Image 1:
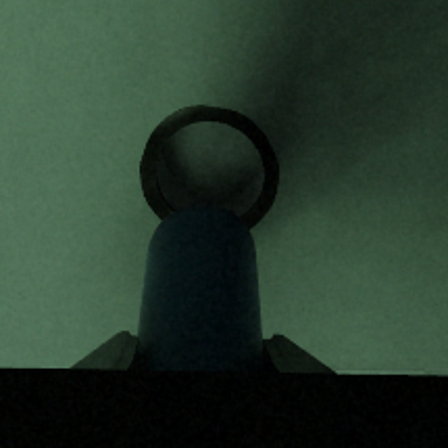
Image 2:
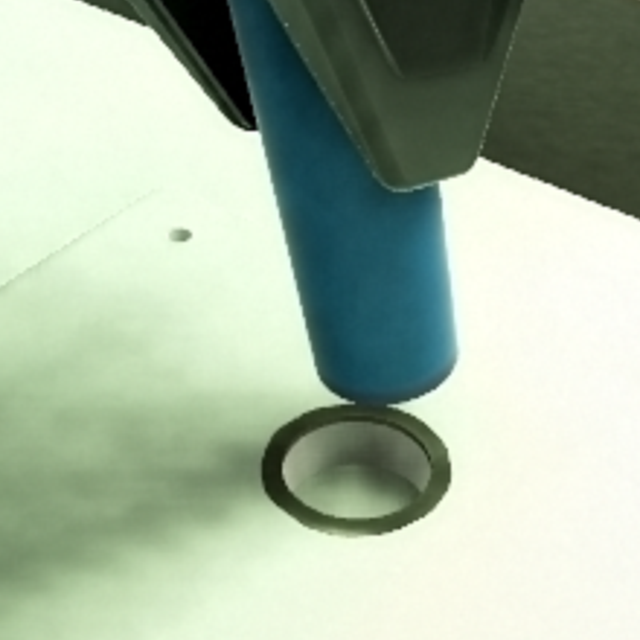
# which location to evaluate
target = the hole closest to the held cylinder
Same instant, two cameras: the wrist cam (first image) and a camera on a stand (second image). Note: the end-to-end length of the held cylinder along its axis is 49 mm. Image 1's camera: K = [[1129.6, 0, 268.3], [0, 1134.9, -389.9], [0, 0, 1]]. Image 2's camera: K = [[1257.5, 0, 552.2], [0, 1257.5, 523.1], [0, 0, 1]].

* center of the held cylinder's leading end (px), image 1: [201, 258]
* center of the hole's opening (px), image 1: [209, 174]
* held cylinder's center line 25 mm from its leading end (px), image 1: [199, 359]
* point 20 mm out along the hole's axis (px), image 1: [196, 255]
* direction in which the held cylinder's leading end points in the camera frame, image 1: [-0.05, 0.07, 1.00]
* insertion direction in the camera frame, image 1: [0.04, -0.06, 1.00]
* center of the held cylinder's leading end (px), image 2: [387, 358]
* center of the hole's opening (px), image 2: [357, 465]
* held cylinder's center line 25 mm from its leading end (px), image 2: [353, 164]
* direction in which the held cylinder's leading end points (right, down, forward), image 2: [0.03, 0.64, 0.76]
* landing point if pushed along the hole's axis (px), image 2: [385, 440]
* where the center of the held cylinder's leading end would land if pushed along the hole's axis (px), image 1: [209, 208]

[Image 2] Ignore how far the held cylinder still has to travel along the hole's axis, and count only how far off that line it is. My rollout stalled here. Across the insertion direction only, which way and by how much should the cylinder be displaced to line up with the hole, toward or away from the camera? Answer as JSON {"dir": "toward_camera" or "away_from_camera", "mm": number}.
{"dir": "toward_camera", "mm": 4}

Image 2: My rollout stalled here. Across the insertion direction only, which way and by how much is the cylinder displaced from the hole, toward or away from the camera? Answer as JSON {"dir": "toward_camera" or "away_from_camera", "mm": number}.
{"dir": "away_from_camera", "mm": 4}

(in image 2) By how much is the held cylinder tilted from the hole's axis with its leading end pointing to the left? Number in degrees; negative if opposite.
-9

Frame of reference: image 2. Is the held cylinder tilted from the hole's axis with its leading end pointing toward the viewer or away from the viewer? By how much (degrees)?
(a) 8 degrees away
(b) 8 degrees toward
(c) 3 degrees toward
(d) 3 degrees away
d

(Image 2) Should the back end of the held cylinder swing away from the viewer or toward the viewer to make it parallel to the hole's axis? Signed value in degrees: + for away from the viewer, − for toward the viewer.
+3
